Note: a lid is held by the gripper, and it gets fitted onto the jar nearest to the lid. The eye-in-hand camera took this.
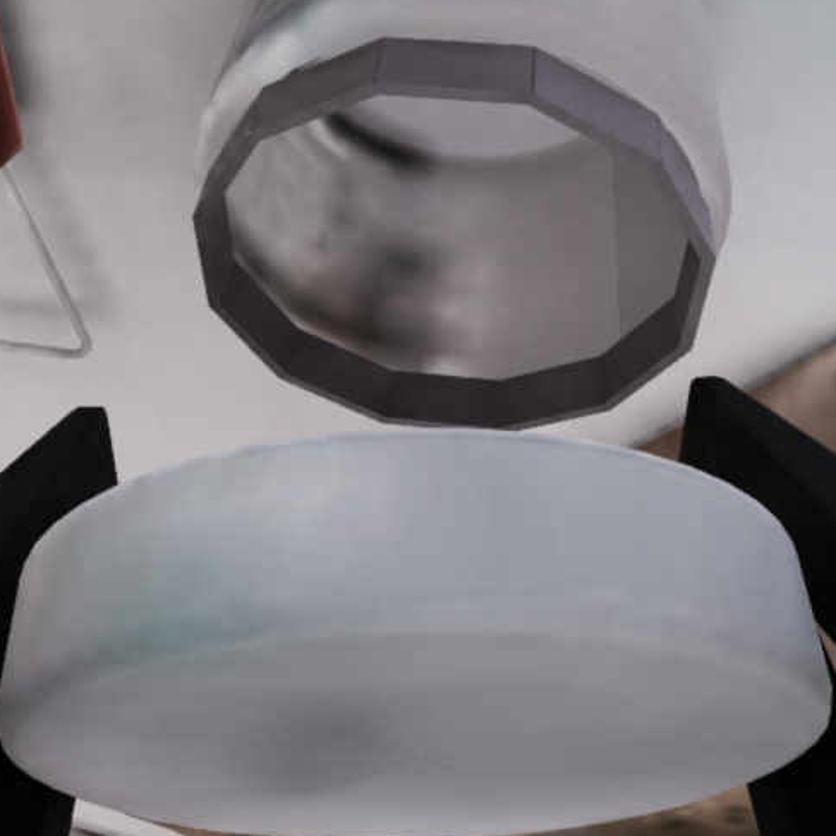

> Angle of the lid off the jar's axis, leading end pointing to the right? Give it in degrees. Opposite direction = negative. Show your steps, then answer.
Leading end at [407, 610]
10 mm back along its center line: [413, 747]
If it were straight, that would be at [393, 742]
The difference has a component of 20.2 px to the right
At about 13.54 px/mm, that's 20.2 / 13.54 = 1.5 mm
Its rear end leans asin(1.5 / 10) = 9° that way, so its leading end points to the left
Final answer: -9
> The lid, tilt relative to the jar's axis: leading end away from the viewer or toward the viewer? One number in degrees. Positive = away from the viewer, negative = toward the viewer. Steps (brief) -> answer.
If it were straight, the lid would be seen about 65° from end-on
It's seen about 70° from end-on
Its rear end leans 70 - 65 = 5° away from the viewer, so its leading end points toward the viewer
Final answer: -5
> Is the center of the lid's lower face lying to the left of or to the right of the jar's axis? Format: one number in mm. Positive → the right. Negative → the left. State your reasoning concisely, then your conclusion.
Leading end at [407, 610], jar at [445, 284]
Gap along the axis ≈ 35.5 mm
Pushed straight on, it lands at [444, 279]
Its miss has a component of 1.4 px to the left
Scale that way ≈ 9.58 px/mm
Offset = 1.4 / 9.58 = 0.1 mm
Final answer: -0.1
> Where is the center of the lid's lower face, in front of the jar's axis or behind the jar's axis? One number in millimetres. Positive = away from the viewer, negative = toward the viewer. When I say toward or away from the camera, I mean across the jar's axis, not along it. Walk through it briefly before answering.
Leading end at [407, 610], jar at [445, 284]
Gap along the axis ≈ 35.5 mm
Pushed straight on, it lands at [444, 279]
Its miss has a component of 4.6 px toward the viewer
Scale that way ≈ 6.34 px/mm
Offset = 4.6 / 6.34 = 0.7 mm
Final answer: -0.7
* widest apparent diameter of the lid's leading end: 773 px
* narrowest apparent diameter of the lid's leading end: 291 px
